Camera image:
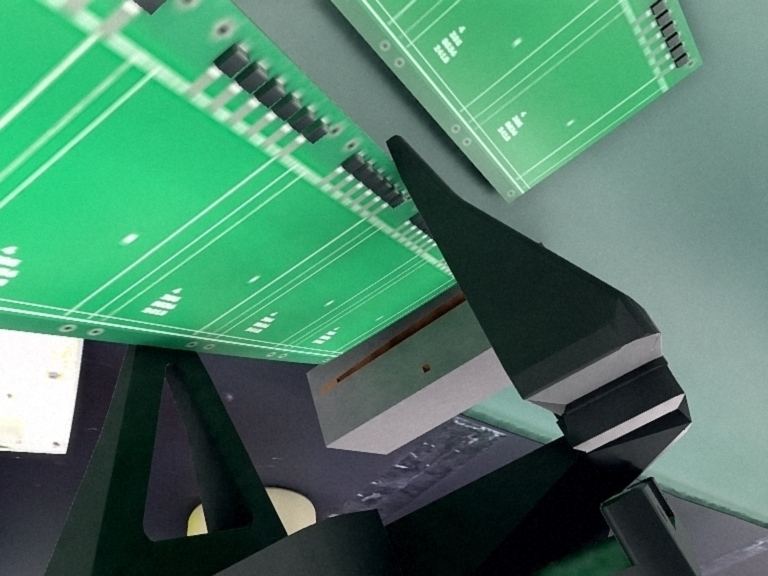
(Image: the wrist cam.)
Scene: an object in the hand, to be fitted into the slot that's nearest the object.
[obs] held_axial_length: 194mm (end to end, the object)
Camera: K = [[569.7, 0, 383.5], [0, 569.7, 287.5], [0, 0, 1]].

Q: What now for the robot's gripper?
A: Swing the object's rear end 2.2° up in the image and 14.1° away from the camera, pivoting on its leading end. Move the object 4.8 mm down in the image and 2.4 mm toward the camera. Then guide it straight in.
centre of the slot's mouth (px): (411, 330)
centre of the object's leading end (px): (404, 313)
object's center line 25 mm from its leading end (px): (378, 304)
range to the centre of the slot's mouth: 22.7 cm
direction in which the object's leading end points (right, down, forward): [0.40, 0.18, 0.90]
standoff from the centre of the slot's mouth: 5.7 mm
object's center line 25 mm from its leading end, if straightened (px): (366, 295)
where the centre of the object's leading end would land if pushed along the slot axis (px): (411, 317)
